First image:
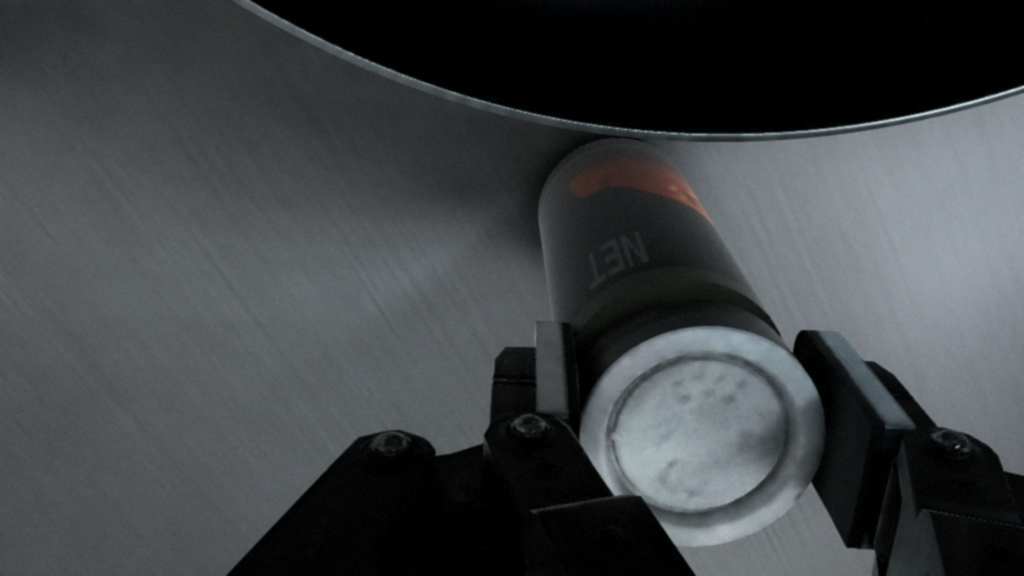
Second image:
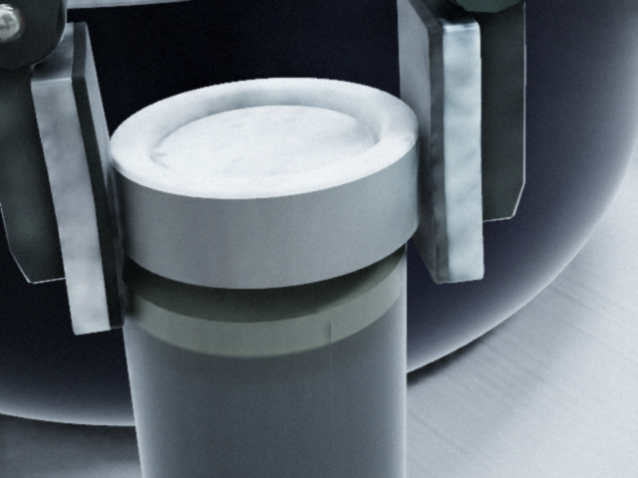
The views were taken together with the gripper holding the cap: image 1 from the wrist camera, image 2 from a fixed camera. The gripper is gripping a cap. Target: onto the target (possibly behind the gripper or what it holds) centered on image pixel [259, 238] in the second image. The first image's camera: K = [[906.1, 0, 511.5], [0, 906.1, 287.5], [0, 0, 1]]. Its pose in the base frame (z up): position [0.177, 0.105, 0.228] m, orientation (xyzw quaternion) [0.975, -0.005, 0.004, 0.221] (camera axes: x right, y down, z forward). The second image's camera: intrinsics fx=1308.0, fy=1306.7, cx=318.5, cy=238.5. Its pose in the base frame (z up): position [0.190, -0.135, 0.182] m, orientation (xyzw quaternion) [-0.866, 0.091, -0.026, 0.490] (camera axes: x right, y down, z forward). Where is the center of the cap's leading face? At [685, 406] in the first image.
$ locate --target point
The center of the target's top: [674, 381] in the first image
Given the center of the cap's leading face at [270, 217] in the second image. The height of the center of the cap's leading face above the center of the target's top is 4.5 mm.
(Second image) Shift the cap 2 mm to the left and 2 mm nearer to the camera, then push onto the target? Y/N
No. That move goes the wrong way. Swing the cap's rear end 5.3° nearer to the camera, pivoting on its leading end. Move the cap 2 mm to the left and 2 mm further from the camera. Then guide it straight on.
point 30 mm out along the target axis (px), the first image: [709, 486]
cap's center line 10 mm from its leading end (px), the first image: [697, 434]
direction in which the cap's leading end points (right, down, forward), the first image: [-0.01, -0.34, 0.94]
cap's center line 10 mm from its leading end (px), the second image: [264, 149]
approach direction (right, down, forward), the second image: [0.04, 0.85, 0.52]
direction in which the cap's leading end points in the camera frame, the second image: [0.06, 0.90, 0.44]
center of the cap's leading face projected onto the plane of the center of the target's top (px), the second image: [272, 246]
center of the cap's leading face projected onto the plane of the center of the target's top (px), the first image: [681, 392]
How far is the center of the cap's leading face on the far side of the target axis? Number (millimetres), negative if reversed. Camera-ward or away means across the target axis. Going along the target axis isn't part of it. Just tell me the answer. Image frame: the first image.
3
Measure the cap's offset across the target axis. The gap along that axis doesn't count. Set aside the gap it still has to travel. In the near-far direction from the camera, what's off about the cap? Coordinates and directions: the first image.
It's too far from the camera.
